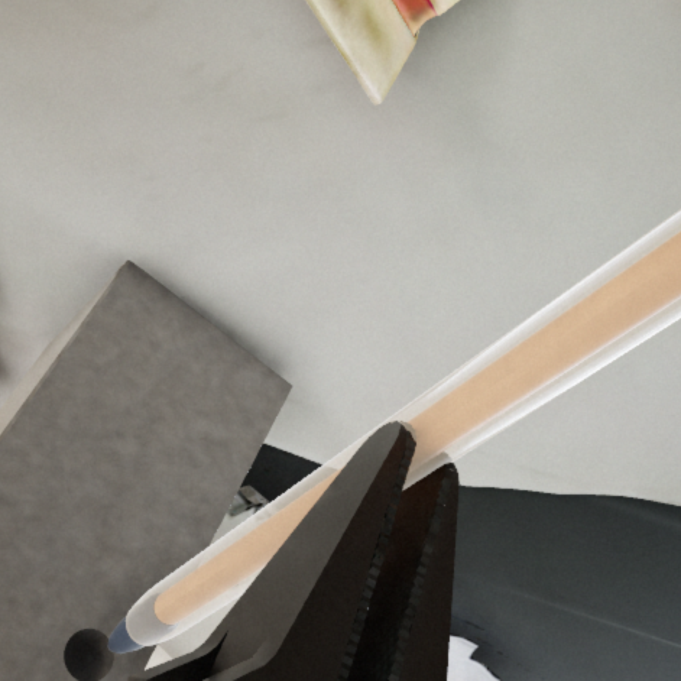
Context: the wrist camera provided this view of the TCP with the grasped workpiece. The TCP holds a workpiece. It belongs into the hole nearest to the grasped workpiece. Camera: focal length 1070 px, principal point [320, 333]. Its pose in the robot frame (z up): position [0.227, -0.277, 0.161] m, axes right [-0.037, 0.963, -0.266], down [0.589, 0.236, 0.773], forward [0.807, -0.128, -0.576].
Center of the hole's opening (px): [89, 655]
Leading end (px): [112, 646]
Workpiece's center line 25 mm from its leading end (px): [190, 594]
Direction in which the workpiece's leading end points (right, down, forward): [-0.57, 0.49, 0.66]
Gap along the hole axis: 10.3 mm
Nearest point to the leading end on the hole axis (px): [113, 645]
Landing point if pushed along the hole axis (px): [87, 656]
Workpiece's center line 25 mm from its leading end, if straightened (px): [182, 618]
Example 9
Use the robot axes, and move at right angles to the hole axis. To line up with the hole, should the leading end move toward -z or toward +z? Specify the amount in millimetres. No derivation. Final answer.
-z, 0.3 mm
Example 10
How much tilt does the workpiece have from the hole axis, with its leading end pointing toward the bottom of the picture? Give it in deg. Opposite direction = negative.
6
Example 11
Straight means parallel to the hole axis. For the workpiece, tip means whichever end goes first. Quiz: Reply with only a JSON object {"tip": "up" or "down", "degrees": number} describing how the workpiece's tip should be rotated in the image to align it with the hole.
{"tip": "up", "degrees": 6}
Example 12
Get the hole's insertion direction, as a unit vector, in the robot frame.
[0.85, -0.52, 0.00]
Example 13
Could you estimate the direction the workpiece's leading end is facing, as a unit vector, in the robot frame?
[0.84, -0.52, 0.14]
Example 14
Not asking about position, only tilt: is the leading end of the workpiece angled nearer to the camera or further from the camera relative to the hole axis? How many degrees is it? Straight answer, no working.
Nearer, 6 degrees
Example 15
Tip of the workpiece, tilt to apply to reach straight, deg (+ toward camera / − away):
-6°
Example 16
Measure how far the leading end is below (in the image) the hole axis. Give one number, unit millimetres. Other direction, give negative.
0.1
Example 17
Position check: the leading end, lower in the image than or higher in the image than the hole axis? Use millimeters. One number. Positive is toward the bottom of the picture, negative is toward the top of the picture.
0.1
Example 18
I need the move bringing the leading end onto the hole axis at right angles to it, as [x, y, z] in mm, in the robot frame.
[0.1, 0.1, -0.3]
